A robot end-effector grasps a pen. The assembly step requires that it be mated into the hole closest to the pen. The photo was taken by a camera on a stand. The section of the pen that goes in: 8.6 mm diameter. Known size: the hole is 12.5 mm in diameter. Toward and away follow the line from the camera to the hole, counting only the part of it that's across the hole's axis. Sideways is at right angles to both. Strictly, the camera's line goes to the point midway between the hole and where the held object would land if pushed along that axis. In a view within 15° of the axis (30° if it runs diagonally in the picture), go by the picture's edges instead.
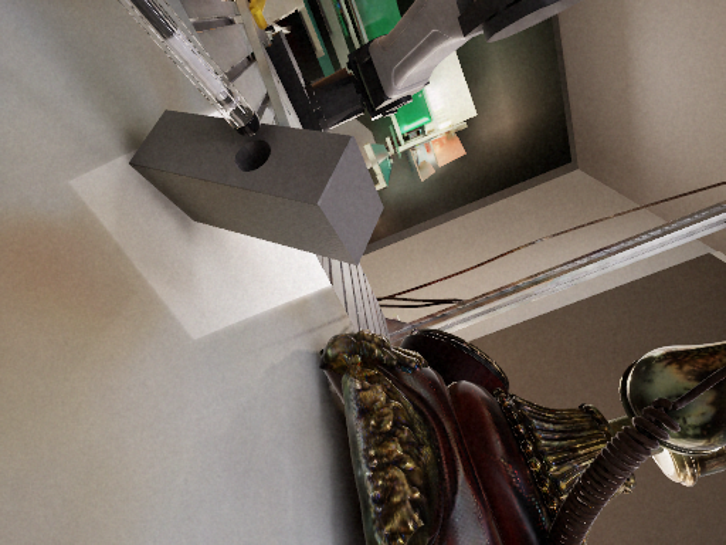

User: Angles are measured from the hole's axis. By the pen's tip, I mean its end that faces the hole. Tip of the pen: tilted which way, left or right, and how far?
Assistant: 5° to the right
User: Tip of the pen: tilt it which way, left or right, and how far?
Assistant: 5° to the left
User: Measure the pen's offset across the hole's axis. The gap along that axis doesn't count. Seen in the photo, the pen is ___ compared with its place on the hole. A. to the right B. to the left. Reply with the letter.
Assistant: A
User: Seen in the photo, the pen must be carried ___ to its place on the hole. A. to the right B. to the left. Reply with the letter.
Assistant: B
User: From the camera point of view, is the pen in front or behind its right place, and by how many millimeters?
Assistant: Behind, 8.9 mm
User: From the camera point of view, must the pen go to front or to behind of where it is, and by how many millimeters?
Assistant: To front, 8.9 mm
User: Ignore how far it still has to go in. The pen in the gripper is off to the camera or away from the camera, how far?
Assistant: Away from the camera, 8.9 mm.
